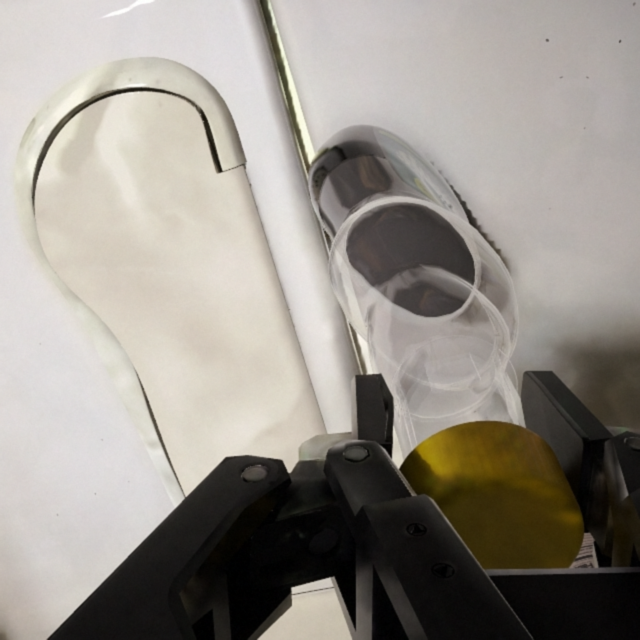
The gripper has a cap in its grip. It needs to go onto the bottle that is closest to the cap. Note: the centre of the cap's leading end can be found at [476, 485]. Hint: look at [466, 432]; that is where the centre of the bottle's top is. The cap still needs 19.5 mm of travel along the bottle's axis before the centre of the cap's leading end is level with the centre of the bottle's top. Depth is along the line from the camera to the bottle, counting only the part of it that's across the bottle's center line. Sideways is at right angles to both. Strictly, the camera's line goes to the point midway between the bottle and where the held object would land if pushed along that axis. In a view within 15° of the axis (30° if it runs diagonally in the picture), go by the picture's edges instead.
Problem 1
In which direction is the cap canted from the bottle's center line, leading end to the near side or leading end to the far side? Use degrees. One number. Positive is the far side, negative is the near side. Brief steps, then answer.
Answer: If it were straight, the cap would be seen about 39° from end-on
It's seen about 45° from end-on
Its rear end leans 45 - 39 = 6° to the far side, so its leading end points to the near side
Answer: -6

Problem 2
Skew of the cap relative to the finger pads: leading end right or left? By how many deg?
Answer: Left, 1°

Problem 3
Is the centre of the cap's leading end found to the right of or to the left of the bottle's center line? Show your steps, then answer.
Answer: Leading end at [476, 485], bottle at [466, 432]
Gap along the axis ≈ 19.5 mm
Pushed straight on, it lands at [459, 433]
Its miss has a component of 7.7 px left
Scale that way ≈ 4.27 px/mm
Offset = 7.7 / 4.27 = 1.8 mm
Answer: Left

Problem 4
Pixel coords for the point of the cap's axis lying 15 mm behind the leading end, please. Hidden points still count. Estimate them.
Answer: [493, 540]

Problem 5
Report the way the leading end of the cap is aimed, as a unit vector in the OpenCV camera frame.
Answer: [-0.01, -0.48, 0.87]

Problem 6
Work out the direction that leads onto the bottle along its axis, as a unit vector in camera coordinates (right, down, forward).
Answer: [0.01, -0.40, 0.92]

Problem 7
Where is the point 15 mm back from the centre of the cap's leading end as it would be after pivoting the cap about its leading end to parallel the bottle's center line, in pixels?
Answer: [492, 534]
